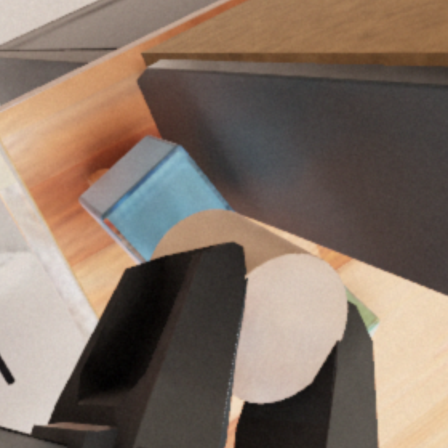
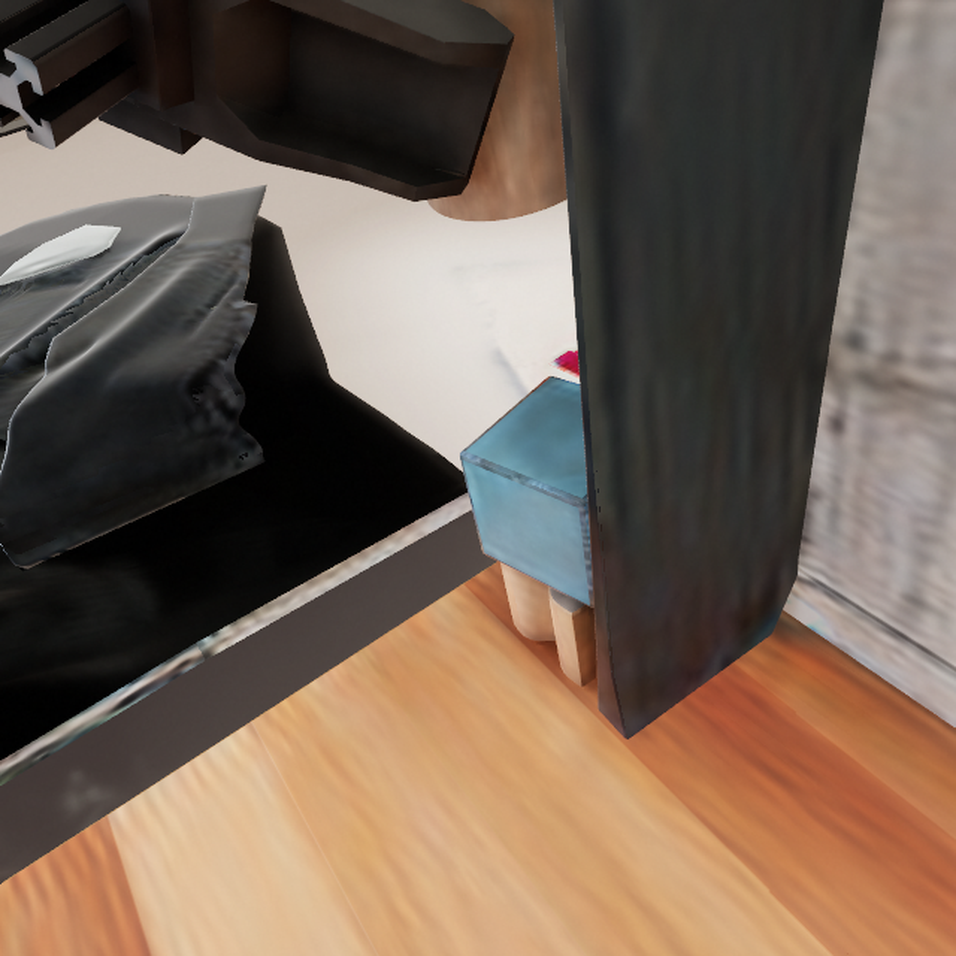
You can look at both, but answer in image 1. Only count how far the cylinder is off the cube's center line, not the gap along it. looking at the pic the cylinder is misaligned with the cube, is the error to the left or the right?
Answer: to the left
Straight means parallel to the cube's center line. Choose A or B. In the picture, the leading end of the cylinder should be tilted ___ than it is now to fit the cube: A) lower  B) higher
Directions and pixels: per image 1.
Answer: A
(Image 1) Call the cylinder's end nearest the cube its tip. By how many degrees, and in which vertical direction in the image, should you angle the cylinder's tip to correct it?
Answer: 4.3° down
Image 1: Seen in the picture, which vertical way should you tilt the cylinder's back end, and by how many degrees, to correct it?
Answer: Up, 4.3°
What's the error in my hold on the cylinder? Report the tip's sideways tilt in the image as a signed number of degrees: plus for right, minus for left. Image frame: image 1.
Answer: -4.5°
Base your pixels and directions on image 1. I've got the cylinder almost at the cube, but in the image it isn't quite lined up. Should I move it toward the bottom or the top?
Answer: top
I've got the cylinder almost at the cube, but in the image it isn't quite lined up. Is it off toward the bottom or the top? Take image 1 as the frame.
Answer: bottom
